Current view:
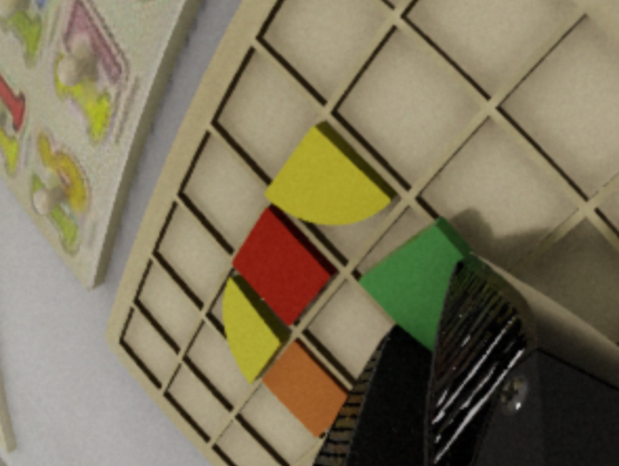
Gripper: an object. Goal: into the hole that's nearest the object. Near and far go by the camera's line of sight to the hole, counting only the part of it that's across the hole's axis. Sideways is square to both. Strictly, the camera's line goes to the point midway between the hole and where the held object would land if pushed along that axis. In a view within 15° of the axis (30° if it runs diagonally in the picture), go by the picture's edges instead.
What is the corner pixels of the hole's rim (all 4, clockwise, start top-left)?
(408, 203), (490, 289), (422, 349), (349, 272)

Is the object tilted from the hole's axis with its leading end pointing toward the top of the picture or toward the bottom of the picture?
up

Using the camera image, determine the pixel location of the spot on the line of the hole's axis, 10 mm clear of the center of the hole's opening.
(396, 297)

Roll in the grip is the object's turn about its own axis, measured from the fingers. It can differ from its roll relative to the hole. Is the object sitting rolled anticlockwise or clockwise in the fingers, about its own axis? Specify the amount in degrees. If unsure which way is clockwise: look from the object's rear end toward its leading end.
clockwise, 10 deg

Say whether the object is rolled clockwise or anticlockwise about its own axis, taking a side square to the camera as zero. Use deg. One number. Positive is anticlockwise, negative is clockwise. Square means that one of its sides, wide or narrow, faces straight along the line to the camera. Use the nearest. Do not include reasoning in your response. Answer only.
-25

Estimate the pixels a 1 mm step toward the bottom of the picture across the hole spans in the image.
4.0

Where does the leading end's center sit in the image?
(438, 285)

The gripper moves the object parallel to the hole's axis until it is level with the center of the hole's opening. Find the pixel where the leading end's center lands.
(448, 276)

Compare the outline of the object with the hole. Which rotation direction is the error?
Clockwise

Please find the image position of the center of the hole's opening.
(415, 280)

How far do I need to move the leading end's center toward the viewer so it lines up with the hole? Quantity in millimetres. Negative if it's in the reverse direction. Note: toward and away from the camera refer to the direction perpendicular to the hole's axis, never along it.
-8.2

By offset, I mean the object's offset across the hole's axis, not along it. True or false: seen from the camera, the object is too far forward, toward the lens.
True
